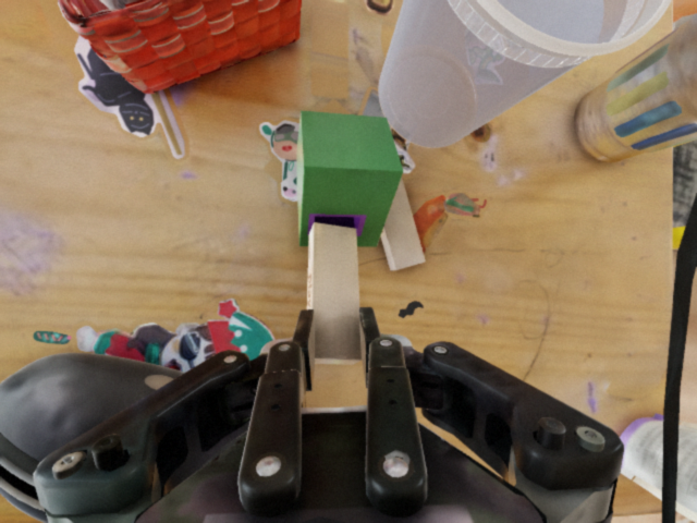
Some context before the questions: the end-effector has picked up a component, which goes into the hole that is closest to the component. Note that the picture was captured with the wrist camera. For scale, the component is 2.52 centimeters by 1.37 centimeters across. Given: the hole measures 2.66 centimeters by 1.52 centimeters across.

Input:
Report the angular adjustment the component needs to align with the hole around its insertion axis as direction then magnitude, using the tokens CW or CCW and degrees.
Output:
CCW 8.3

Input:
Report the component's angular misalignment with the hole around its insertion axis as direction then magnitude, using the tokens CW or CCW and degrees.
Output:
CW 8.3

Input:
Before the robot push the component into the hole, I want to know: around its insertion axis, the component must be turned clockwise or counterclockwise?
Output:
Counterclockwise

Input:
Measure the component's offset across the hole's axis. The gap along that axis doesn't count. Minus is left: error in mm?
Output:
-3 mm

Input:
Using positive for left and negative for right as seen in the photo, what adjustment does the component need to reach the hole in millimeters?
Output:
-3 mm

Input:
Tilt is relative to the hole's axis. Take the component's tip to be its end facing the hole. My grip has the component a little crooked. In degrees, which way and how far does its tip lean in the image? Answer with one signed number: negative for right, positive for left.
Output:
-5.2°

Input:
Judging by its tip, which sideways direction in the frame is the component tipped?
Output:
Right

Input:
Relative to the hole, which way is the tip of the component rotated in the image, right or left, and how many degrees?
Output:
Right, 5.2 degrees

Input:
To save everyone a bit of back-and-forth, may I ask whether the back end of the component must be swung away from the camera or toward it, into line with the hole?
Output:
Toward

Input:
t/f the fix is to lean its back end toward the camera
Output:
true

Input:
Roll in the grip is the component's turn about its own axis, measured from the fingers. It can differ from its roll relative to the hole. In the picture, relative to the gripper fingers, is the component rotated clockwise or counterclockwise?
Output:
It's rotated clockwise.

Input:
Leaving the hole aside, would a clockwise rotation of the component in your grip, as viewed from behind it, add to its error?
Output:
Yes
